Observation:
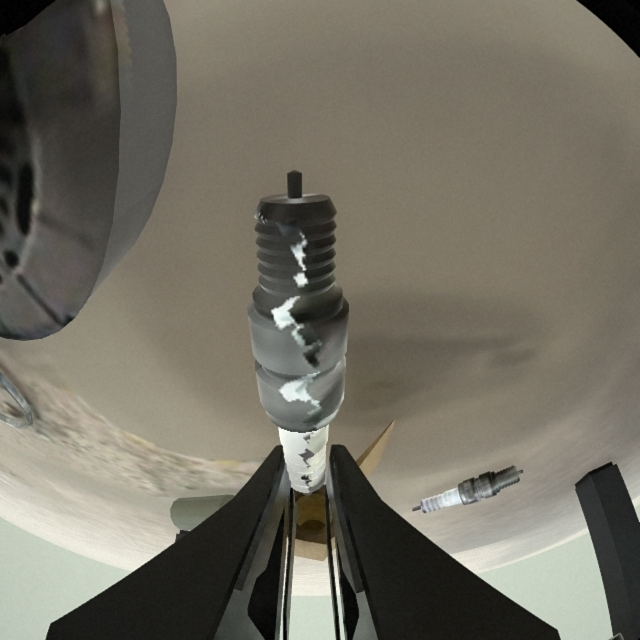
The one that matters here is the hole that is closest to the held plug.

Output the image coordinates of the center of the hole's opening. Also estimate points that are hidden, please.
(313, 511)
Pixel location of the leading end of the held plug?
(307, 491)
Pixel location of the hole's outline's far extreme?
(312, 493)
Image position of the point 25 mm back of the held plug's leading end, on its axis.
(304, 444)
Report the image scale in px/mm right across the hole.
2.9
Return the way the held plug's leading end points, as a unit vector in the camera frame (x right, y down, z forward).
[0.00, 0.86, 0.51]
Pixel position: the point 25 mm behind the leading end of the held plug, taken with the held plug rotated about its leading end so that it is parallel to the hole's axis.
(305, 457)
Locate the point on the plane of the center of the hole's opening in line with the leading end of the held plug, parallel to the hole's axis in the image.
(308, 505)
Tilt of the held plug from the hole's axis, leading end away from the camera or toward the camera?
toward
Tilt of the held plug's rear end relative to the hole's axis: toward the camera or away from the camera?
away
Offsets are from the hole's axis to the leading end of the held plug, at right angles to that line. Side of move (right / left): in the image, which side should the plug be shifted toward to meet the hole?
Right
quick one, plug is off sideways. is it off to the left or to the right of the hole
to the left
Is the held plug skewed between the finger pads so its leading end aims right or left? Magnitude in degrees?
left, 0.7°
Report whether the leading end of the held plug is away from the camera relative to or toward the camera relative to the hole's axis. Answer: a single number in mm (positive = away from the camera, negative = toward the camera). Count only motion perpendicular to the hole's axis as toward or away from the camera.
2.6
